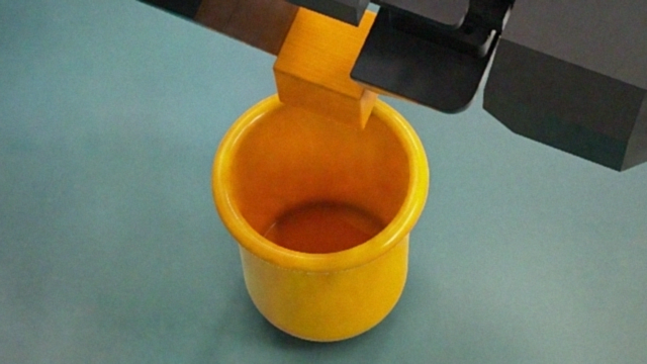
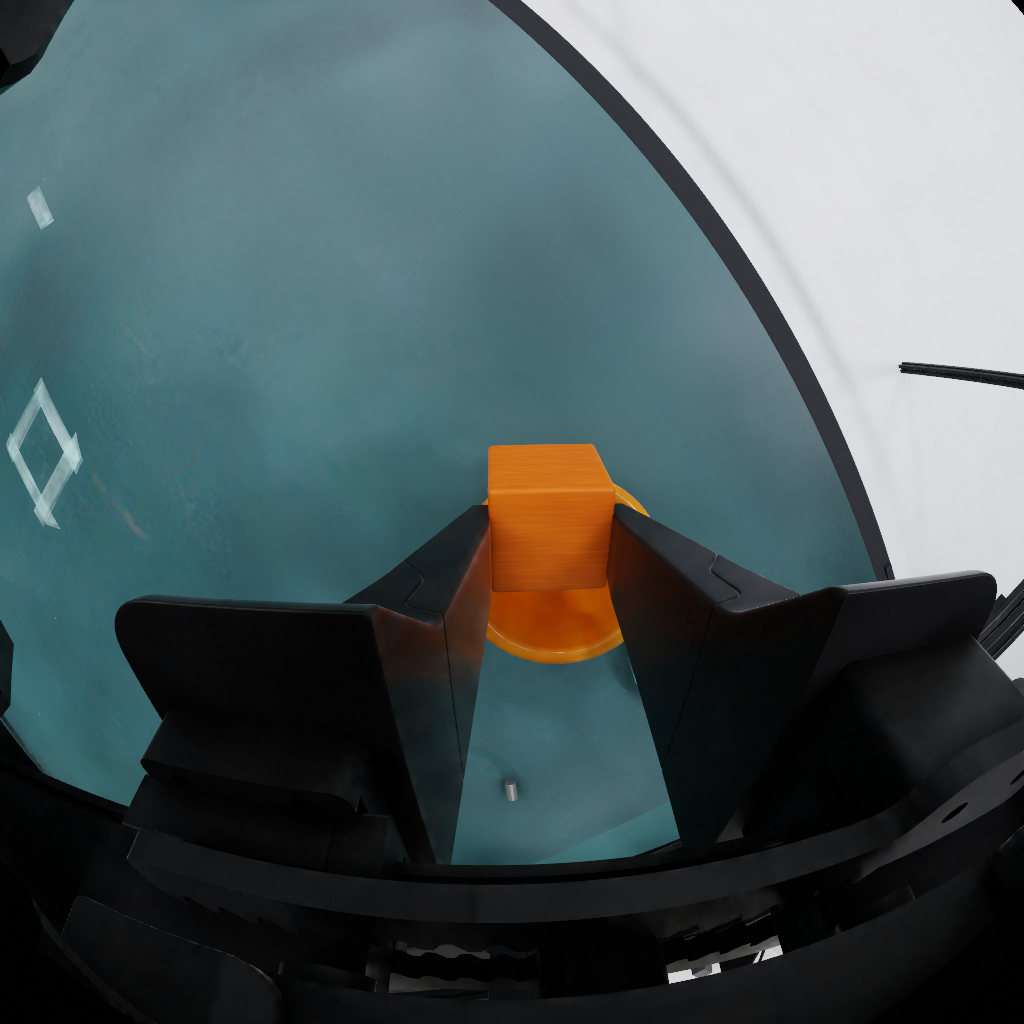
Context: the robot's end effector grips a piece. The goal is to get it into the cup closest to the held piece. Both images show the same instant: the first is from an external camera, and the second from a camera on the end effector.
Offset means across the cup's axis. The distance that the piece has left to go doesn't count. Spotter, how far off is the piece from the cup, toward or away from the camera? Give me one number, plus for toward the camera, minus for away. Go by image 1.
-26.9 mm
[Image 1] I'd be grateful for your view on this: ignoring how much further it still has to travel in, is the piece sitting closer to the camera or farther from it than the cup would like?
farther
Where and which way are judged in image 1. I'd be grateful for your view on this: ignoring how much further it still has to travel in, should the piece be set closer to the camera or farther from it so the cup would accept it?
closer
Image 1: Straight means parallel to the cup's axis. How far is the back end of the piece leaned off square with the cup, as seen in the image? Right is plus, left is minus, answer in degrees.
-2°
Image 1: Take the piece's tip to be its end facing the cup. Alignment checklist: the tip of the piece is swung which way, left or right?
right
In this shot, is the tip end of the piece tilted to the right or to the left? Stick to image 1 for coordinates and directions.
It's tilted to the right.
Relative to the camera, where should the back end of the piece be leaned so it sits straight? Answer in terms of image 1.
Away from the camera
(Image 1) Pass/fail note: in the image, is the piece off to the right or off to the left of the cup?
Off to the right
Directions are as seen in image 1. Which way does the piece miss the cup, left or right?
right
